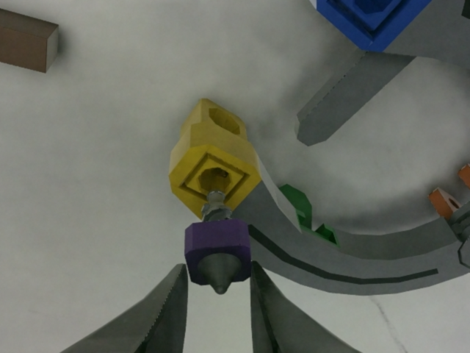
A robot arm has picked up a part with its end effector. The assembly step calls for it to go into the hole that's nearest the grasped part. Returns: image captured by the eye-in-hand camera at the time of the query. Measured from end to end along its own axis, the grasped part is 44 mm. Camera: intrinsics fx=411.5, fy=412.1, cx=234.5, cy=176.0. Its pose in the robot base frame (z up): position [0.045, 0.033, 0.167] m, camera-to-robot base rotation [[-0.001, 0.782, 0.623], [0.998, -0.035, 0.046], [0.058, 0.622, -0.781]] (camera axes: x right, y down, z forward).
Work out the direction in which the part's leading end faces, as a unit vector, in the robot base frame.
[-0.08, -0.02, -1.00]

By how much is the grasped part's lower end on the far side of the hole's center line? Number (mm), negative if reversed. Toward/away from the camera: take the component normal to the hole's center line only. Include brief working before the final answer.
Leading end at (215, 192), hole at (214, 181)
Gap along the axis ≈ 1.2 mm
Pushed straight in, it lands at (215, 190)
Its miss has a component of 8.7 px away from the camera
Scale that way ≈ 1.99 px/mm
Offset = 8.7 / 1.99 = 4.4 mm
Answer: 4.4

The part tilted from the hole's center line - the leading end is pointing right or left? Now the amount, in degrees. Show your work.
Leading end at (215, 192)
30 mm back along its center line: (219, 255)
If it were straight, that would be at (217, 251)
The difference has a component of 1.4 px right
At about 3.01 px/mm, that's 1.4 / 3.01 = 0.5 mm
Its rear end leans asin(0.5 / 30) = 1° that way, so its leading end points left
Answer: 1° left

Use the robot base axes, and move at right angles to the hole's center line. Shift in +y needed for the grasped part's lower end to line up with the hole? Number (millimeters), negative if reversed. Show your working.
Move right ≈ -0.2 mm, along [0.00, 1.00, 0.00]
Move away from the camera ≈ -4.4 mm, along [1.00, 0.00, 0.00]
y: -0.2 × 1.0 + -4.4 × 0.0 = -0.2 mm
Answer: -0.2

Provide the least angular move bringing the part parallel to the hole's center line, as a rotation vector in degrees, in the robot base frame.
[1, -4, 0]

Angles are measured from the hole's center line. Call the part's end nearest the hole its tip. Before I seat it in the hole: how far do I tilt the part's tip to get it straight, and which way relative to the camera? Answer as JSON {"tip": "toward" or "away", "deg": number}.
{"tip": "away", "deg": 4}

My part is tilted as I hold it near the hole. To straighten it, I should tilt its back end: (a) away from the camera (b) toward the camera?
b

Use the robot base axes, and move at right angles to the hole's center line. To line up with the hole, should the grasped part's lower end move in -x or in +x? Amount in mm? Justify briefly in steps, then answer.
Move right ≈ -0.2 mm, along [0.00, 1.00, 0.00]
Move away from the camera ≈ -4.4 mm, along [1.00, 0.00, 0.00]
x: -0.2 × 0.0 + -4.4 × 1.0 = -4.4 mm
Answer: 4.4 mm -x

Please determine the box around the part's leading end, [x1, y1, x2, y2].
[207, 186, 223, 197]

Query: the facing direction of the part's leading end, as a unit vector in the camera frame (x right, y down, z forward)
[-0.07, -0.68, 0.73]
